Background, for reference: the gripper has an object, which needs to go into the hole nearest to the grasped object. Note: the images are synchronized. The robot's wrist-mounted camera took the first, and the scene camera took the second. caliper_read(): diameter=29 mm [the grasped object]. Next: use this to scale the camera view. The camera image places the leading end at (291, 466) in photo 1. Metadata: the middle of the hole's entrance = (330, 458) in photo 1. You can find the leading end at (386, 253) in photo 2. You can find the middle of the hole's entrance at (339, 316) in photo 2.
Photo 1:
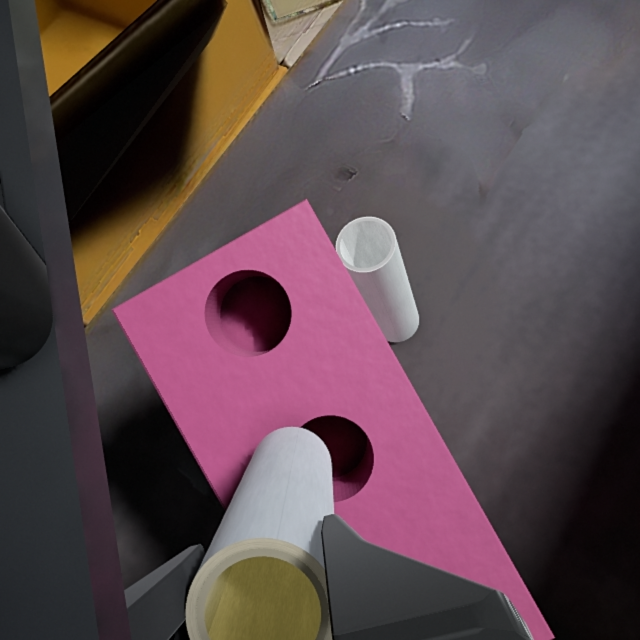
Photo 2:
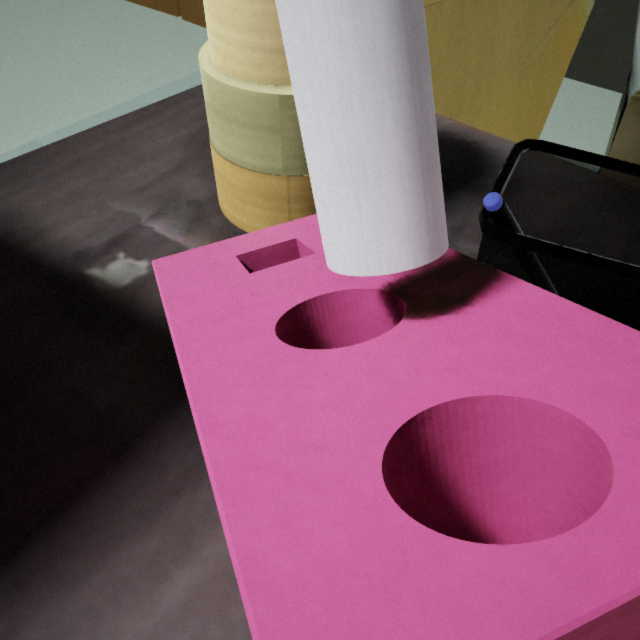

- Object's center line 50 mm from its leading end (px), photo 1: (283, 510)
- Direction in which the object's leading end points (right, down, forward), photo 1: [0.00, -0.02, 1.00]
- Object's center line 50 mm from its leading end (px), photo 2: (351, 20)
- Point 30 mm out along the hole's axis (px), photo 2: (317, 202)
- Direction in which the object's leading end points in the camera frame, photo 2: [0.19, 0.90, 0.40]
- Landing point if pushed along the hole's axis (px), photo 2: (395, 311)
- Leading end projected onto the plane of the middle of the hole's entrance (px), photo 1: (293, 456)
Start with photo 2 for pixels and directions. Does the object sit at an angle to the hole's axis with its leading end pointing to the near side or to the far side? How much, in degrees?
Near side, 1°
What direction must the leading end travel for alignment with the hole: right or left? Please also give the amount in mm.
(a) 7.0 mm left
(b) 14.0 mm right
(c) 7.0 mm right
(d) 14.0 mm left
d
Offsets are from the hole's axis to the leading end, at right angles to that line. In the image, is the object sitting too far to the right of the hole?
Yes
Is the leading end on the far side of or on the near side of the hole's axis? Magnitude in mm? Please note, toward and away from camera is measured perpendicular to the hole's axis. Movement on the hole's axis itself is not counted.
Near side, 3.2 mm
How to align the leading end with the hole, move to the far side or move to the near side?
Far side
